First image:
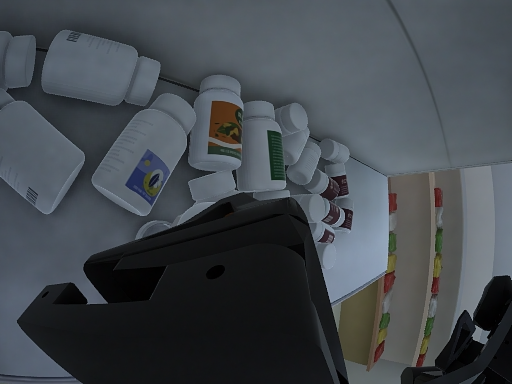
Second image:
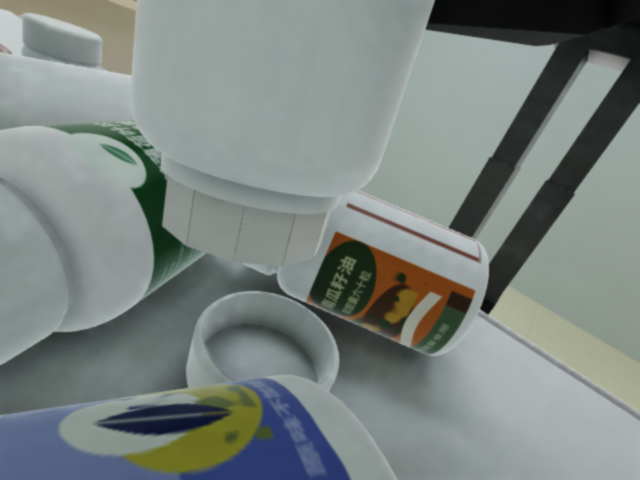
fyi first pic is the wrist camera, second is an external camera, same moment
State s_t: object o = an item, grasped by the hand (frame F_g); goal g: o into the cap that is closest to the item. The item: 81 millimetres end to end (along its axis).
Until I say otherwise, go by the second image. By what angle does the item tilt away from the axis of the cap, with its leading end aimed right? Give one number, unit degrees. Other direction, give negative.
5
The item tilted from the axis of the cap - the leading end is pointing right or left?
right
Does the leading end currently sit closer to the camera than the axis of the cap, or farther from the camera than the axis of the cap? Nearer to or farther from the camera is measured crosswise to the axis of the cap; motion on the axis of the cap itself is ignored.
closer
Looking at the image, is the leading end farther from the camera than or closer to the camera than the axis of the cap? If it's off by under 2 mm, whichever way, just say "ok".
closer
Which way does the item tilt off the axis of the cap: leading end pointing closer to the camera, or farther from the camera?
closer
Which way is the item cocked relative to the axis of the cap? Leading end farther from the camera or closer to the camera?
closer
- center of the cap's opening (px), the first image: (162,245)
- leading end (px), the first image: (189,235)
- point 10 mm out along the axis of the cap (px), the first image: (166,247)
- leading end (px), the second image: (245,227)
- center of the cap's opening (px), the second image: (272,336)
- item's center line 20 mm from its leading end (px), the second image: (264,136)
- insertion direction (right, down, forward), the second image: [-0.34, 0.84, 0.43]
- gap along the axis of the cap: 30.2 mm
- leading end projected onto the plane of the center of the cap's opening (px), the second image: (216,327)
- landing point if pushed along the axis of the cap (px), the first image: (173,232)
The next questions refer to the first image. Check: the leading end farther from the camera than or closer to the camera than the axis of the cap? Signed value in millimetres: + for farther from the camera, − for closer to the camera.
7.3
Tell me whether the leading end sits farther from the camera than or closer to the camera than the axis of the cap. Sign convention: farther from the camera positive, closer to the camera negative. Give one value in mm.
7.3
